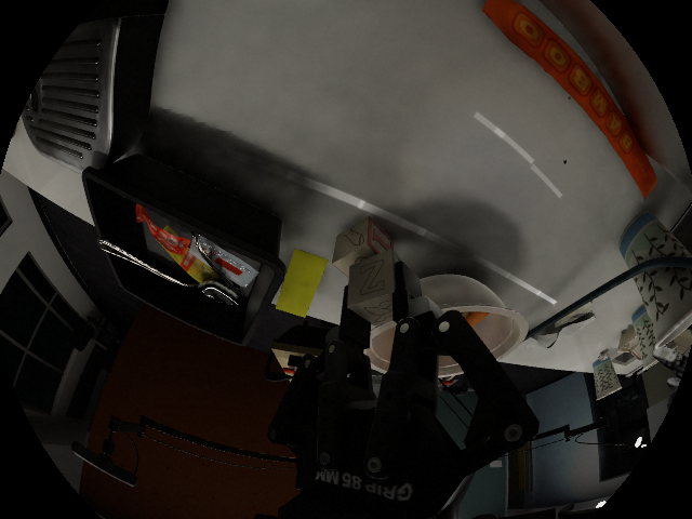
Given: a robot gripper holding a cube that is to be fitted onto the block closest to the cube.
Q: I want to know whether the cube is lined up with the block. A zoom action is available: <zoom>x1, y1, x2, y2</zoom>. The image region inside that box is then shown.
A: <zoom>290, 170, 470, 350</zoom>
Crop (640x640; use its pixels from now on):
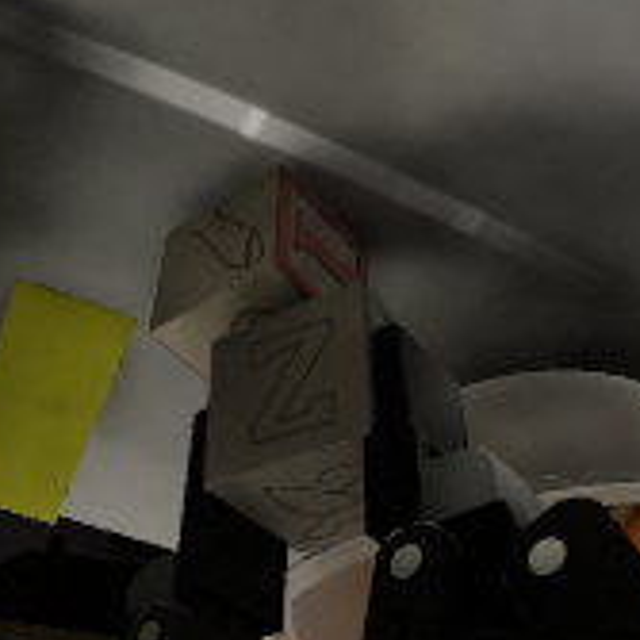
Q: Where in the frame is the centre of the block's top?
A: (260, 345)
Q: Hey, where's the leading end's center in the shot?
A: (328, 354)
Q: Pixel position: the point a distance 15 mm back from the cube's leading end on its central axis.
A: (330, 425)
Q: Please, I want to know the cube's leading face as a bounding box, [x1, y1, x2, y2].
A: [211, 276, 438, 418]
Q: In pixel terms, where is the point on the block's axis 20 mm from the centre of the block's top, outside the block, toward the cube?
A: (253, 432)
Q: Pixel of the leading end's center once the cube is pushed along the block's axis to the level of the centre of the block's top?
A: (328, 337)
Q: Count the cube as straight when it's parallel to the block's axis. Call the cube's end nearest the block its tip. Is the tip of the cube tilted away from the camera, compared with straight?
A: No
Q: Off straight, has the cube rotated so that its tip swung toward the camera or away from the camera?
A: Toward the camera
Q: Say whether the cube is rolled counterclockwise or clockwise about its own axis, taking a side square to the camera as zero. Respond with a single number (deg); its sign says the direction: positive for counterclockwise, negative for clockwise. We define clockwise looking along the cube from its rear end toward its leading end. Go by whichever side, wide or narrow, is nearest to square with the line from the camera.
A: 29
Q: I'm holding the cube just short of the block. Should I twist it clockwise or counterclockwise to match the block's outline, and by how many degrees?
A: Counterclockwise, 5 degrees.
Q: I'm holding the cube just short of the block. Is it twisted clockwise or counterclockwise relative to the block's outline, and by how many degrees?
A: Clockwise, 5 degrees.
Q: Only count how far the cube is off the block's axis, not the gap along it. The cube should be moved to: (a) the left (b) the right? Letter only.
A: a
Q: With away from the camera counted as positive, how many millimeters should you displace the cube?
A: 3.2 mm
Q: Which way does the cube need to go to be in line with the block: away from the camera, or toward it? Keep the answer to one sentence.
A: It needs to go away from the camera.
